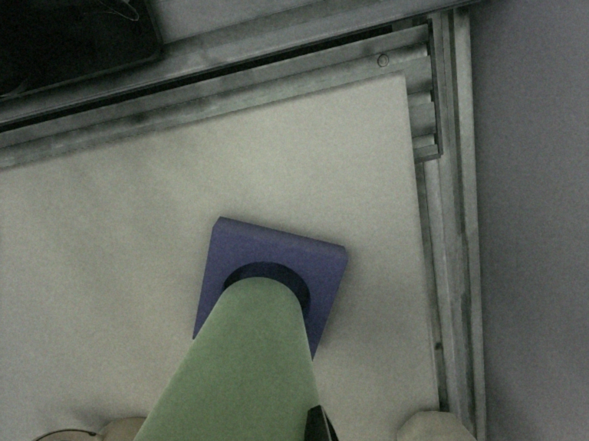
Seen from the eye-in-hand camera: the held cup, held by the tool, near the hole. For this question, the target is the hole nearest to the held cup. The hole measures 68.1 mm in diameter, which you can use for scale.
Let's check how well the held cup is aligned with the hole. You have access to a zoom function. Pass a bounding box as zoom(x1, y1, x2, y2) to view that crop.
zoom(160, 191, 410, 441)
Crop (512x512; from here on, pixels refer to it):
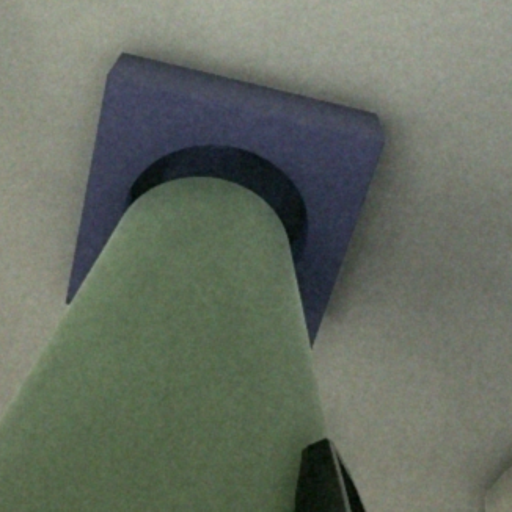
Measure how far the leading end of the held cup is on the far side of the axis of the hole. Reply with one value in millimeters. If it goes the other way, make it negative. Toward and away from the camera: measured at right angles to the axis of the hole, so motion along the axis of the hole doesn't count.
3
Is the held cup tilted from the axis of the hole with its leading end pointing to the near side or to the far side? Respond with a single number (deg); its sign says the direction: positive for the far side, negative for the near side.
0
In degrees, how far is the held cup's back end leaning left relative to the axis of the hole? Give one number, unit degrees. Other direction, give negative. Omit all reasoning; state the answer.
0
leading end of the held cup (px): (203, 249)
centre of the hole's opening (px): (215, 227)
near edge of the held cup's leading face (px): (215, 175)
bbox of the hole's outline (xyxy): [122, 144, 308, 303]
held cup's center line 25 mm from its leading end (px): (194, 297)
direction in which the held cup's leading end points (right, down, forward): [0.01, -0.35, 0.94]
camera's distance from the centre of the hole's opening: 25.5 cm
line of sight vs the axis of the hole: 35°
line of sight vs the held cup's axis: 37°
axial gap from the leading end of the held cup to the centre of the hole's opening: 10 mm
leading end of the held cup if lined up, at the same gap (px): (212, 244)
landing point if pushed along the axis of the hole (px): (206, 233)
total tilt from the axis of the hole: 0°
